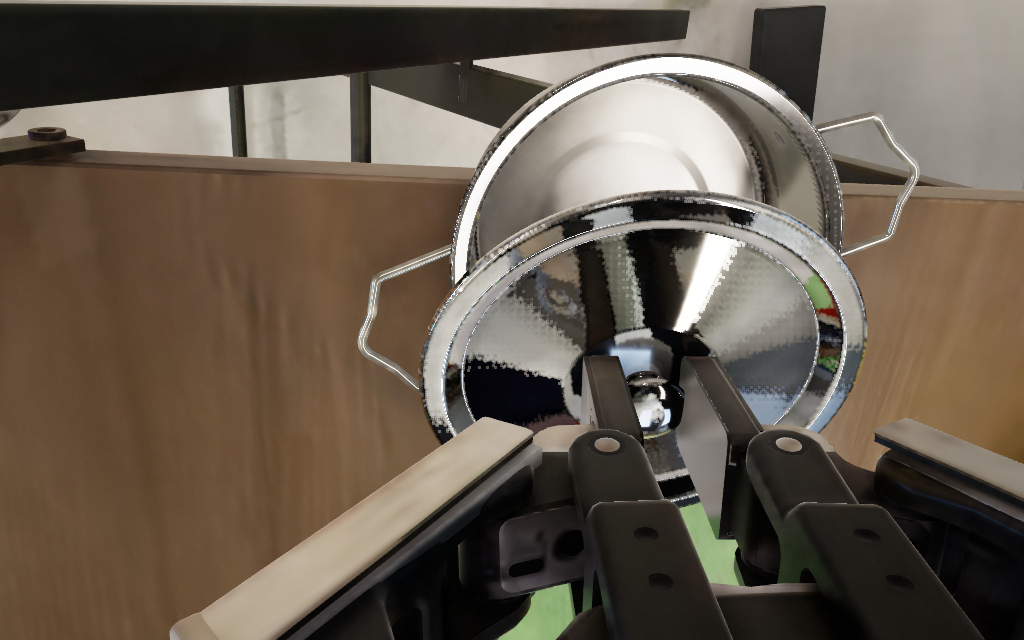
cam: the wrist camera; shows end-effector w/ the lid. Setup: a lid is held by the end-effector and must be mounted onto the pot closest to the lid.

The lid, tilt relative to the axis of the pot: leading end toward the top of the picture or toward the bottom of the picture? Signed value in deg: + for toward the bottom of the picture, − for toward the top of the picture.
-17

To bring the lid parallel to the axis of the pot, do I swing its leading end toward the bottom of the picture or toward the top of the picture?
down

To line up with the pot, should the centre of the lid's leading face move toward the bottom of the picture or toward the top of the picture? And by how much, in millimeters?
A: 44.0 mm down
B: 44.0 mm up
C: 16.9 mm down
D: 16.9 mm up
D

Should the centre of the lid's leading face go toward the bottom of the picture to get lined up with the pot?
no

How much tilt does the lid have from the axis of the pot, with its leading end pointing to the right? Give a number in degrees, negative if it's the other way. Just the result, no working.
5

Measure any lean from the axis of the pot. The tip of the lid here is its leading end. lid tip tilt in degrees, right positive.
5
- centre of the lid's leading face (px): (638, 373)
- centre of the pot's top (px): (652, 266)
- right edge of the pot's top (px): (843, 256)
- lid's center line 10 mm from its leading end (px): (646, 406)
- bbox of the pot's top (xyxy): [450, 54, 846, 439]
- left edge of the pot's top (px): (448, 277)
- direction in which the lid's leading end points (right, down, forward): [-0.05, -0.65, 0.76]
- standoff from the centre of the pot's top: 22.8 mm
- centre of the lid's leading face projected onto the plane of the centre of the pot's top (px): (612, 331)
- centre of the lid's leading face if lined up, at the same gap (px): (684, 302)
